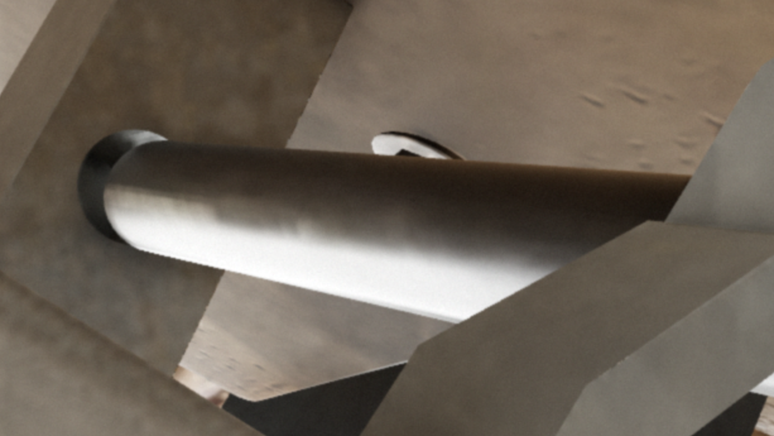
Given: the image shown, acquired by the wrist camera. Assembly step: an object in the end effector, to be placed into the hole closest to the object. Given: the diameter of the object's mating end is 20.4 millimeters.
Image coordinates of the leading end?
(161, 196)
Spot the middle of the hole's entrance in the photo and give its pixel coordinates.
(137, 187)
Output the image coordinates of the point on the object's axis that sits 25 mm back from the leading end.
(212, 203)
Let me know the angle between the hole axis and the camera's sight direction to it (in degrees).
24
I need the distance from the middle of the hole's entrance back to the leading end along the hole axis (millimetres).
7
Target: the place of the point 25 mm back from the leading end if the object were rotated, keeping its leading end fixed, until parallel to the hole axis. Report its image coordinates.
(228, 184)
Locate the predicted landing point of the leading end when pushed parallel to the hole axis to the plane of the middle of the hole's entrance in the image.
(145, 199)
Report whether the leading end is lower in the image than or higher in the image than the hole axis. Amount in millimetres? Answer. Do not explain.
2 mm lower
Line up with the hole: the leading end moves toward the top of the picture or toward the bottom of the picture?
up
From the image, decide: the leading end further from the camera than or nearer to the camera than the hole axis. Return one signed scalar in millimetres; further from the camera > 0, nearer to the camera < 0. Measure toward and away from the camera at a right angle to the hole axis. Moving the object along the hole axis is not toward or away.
1
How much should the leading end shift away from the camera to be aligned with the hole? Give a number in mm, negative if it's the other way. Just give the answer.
-1
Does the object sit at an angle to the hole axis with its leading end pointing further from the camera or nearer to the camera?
further
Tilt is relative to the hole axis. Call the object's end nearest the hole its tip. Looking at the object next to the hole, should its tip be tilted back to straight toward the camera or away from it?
Its tip should be tilted back toward the camera.
